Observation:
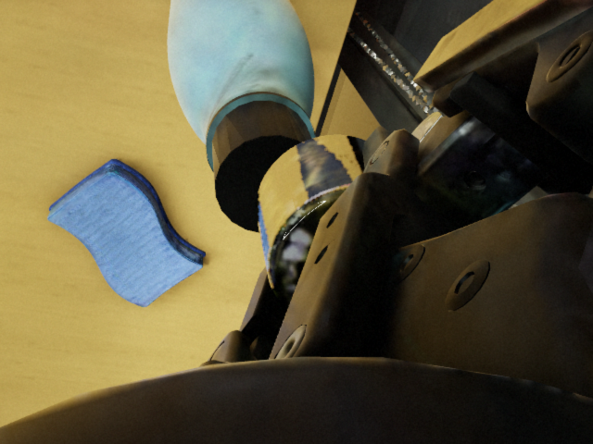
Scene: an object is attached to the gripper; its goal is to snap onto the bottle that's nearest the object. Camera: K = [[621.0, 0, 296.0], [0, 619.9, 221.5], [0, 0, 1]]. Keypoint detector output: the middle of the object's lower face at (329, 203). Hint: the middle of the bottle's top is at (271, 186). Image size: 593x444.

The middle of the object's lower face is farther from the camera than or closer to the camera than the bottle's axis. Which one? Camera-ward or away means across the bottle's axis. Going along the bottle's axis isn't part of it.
Closer
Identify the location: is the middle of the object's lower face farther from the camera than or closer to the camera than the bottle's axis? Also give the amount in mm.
Closer, 4.0 mm
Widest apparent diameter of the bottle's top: 112 px
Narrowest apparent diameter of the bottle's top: 98 px
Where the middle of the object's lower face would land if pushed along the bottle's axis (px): (312, 161)
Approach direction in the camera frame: [-0.15, -0.51, 0.84]
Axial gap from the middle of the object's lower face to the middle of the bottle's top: 25.8 mm
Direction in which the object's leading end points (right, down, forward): [-0.15, -0.50, 0.85]
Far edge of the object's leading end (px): (346, 260)
